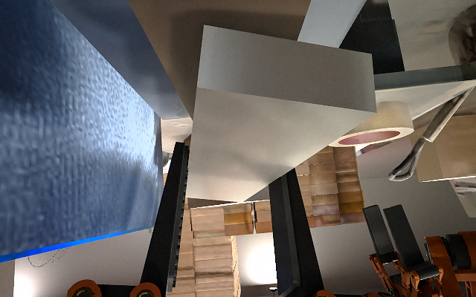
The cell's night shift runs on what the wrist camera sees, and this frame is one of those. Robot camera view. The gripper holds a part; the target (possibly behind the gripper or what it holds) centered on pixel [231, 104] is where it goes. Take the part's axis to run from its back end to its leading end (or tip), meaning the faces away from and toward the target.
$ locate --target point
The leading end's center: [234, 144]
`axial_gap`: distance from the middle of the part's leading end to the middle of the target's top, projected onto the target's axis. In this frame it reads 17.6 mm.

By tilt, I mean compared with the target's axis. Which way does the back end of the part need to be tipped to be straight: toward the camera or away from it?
The back end needs to be tipped away from the camera.
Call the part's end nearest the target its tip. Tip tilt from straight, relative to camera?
7° away from the camera.
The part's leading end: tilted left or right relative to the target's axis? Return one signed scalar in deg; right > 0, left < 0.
9
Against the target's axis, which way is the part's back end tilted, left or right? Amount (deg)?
left, 9°
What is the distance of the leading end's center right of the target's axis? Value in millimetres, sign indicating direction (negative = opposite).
-0.4
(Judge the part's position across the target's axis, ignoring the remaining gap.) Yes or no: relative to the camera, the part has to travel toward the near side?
Yes
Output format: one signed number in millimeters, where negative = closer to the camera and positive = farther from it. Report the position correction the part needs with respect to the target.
-12.0
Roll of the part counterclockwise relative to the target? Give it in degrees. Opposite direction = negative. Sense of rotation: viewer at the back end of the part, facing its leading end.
-11
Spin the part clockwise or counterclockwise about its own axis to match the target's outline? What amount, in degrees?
counterclockwise, 11°
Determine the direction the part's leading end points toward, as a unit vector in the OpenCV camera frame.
[0.06, -0.95, 0.31]
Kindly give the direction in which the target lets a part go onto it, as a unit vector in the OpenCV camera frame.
[-0.09, -0.98, 0.19]
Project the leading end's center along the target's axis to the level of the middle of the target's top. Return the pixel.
[231, 112]
